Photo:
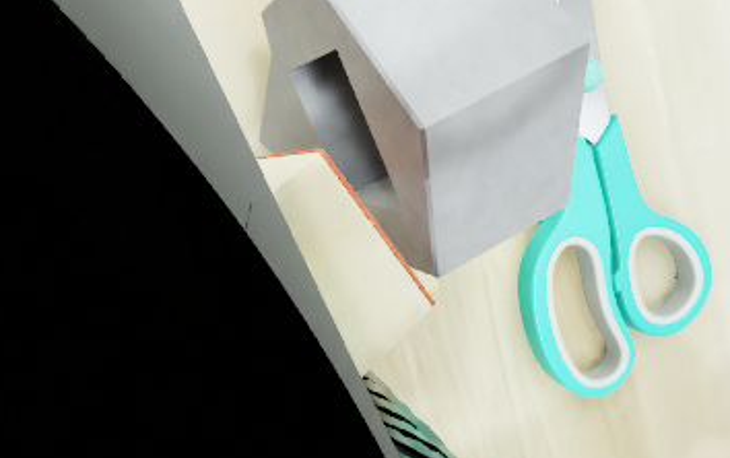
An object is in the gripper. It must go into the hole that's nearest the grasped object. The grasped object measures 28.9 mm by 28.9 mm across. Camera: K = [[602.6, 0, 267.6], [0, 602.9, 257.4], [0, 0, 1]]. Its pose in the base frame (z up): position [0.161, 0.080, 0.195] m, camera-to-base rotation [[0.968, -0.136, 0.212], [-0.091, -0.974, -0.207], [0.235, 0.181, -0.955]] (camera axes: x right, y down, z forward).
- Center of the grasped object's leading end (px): (338,223)
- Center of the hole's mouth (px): (341,135)
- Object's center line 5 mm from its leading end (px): (316,243)
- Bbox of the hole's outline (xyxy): [288, 48, 404, 212]
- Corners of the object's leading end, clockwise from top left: (257,156), (322,147), (437,304), (349,275)
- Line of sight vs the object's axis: 74°
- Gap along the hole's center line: 14.7 mm
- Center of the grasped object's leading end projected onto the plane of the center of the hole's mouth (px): (415,182)
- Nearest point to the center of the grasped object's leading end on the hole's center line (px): (277,168)
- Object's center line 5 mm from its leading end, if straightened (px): (312,237)
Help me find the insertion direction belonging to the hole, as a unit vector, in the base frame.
[0.94, 0.35, 0.00]
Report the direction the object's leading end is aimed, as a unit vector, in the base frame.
[0.83, 0.55, -0.10]
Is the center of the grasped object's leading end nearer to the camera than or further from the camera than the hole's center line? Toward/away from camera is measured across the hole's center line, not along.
Nearer
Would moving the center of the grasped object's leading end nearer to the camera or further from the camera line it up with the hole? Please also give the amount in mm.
22.9 mm further
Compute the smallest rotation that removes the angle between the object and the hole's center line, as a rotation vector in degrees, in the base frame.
[2, -6, -13]
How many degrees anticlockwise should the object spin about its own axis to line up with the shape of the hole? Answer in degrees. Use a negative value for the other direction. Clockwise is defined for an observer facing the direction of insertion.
0
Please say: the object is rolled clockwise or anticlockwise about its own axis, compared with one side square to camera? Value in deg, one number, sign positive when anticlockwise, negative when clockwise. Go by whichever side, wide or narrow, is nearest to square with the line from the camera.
-20
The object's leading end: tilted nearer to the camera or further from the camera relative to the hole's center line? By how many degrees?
3° further
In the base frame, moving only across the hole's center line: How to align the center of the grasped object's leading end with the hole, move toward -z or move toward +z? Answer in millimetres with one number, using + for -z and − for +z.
25.2
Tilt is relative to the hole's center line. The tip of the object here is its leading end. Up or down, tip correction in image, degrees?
Down 14°
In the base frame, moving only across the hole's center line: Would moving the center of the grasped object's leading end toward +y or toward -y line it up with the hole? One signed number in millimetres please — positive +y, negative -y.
8.1
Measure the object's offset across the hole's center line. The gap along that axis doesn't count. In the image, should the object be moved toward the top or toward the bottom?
Top
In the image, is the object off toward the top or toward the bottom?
Bottom
